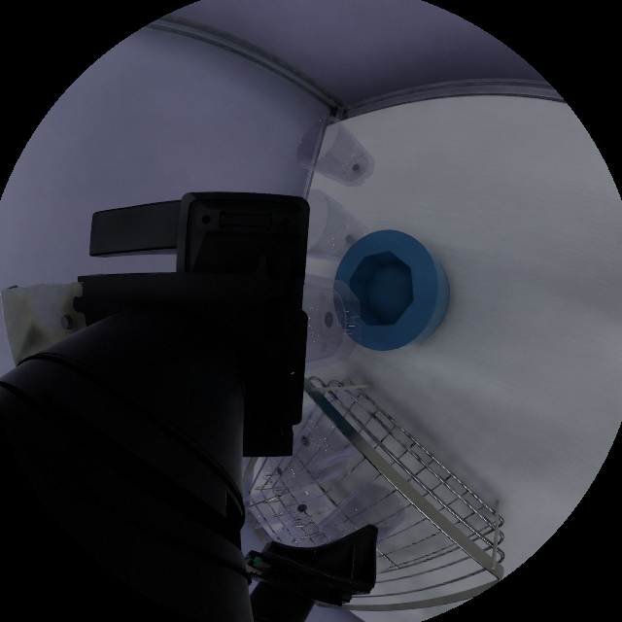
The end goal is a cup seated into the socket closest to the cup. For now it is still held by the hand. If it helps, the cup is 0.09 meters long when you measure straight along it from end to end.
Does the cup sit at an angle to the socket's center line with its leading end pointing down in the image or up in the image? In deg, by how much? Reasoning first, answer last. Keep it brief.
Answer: Leading end at (336, 321)
20 mm back along its center line: (314, 321)
If it were straight, that would be at (318, 321)
The difference has a component of 1.9 px down in the image
At about 1.33 px/mm, that's 1.9 / 1.33 = 1.4 mm
Its back end leans asin(1.4 / 20) = 4° that way, so its leading end points up in the image
Final answer: up, 4°

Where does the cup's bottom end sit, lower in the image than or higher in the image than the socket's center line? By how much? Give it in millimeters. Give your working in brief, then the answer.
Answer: Leading end at (336, 321), socket at (378, 288)
Gap along the axis ≈ 58.7 mm
Pushed straight in, it lands at (374, 321)
Its miss has a component of 33.4 px down in the image
Scale that way ≈ 1.0 px/mm
Offset = 33.4 / 1.0 = 33.4 mm
Final answer: lower, 33.4 mm

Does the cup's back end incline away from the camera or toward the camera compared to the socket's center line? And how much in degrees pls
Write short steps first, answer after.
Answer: If it were straight, the cup would be seen about 41° from end-on
It's seen about 56° from end-on
Its back end leans 56 - 41 = 15° away from the camera, so its leading end points toward the camera
Final answer: away, 15°

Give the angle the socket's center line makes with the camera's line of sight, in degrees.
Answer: 31°

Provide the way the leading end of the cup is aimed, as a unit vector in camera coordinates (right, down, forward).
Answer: [0.89, 0.00, 0.46]
